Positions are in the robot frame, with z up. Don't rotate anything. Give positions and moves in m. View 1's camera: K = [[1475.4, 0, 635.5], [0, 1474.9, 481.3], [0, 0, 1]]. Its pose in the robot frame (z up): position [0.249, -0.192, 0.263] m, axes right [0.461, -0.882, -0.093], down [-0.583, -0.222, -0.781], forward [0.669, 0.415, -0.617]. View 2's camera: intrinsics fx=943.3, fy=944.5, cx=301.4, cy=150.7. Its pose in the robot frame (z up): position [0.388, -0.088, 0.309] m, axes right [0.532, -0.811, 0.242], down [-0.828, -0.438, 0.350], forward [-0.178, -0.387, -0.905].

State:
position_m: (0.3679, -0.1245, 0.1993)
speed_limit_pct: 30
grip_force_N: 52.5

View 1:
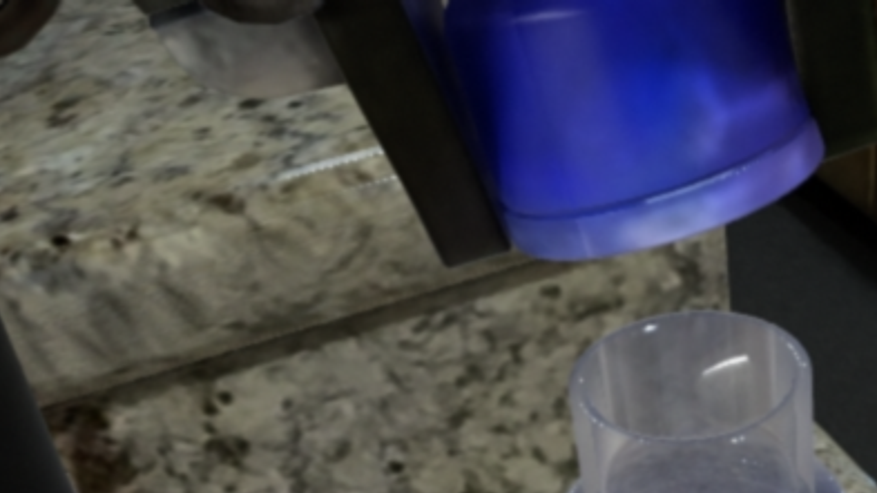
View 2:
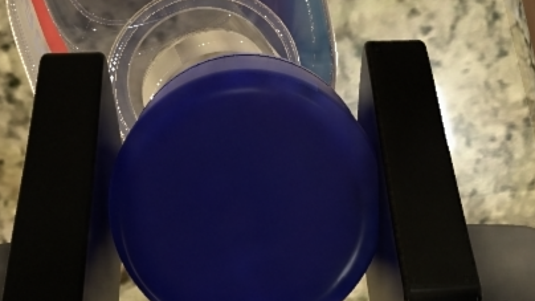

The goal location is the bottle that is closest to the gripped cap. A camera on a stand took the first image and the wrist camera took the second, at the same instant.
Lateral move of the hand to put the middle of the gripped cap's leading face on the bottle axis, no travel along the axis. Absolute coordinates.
(0.3679, -0.1251, 0.1993)
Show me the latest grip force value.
52.5 N
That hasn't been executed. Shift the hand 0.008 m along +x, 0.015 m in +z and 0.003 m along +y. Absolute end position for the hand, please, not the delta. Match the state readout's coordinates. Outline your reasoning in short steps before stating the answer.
Now at (0.3679, -0.1245, 0.1993)
Move by (0.0080, 0.0030, 0.0150)
x: 0.3679 + 0.0080 = 0.3759
y: -0.1245 + 0.0030 = -0.1215
z: 0.1993 + 0.0150 = 0.2143
Answer: (0.3759, -0.1215, 0.2143)
